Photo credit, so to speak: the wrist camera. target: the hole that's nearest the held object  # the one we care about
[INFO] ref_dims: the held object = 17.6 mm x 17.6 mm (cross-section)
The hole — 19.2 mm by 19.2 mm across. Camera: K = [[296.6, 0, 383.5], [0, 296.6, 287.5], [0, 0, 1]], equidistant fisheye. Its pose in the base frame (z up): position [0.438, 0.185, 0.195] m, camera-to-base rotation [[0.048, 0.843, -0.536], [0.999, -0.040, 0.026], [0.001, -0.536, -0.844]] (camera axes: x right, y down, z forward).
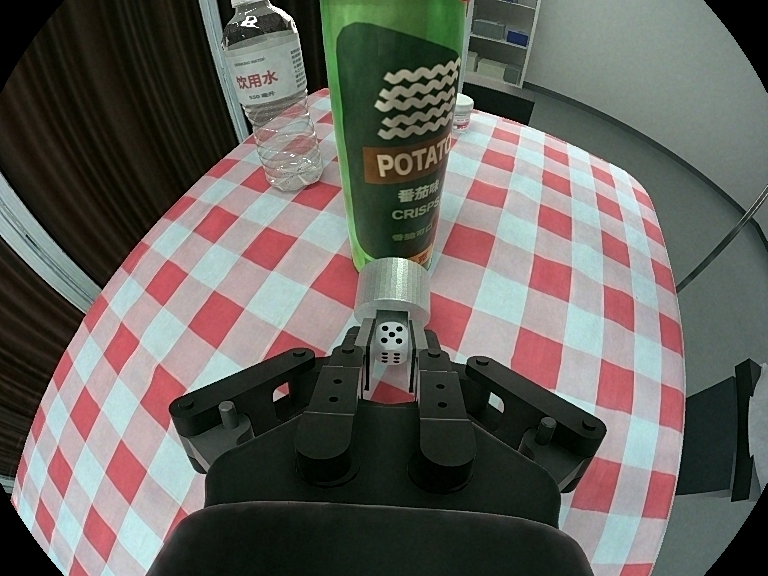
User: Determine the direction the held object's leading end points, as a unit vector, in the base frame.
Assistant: [-0.98, 0.11, -0.17]
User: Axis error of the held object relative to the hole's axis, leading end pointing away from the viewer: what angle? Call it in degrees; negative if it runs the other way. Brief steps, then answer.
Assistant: If it were straight, the held object would be seen about 66° from end-on
It's seen about 56° from end-on
Its rear end leans 66 - 56 = 10° toward the viewer, so its leading end points away from the viewer
Answer: 10
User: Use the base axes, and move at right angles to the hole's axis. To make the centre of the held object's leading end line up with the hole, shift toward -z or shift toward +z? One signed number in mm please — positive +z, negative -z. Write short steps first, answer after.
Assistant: Move to the right ≈ -0.7 mm, along [0.12, 0.99, 0.00]
Move away from the viewer ≈ -1.7 mm, along [0.00, 0.00, -1.00]
z: -0.7 × 0.0 + -1.7 × -1.0 = 1.7 mm
Answer: 1.7
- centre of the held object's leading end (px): (392, 330)
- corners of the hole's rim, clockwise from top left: (374, 309), (410, 311), (407, 326), (375, 324)
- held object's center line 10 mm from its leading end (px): (391, 345)
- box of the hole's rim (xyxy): [374, 309, 410, 326]
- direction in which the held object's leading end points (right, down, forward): [0.06, -0.74, 0.67]
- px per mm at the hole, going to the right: 1.8
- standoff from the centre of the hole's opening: 6.3 mm
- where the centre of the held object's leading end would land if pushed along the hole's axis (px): (392, 319)
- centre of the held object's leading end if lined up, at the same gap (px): (391, 328)
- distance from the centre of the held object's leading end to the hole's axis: 1.9 mm
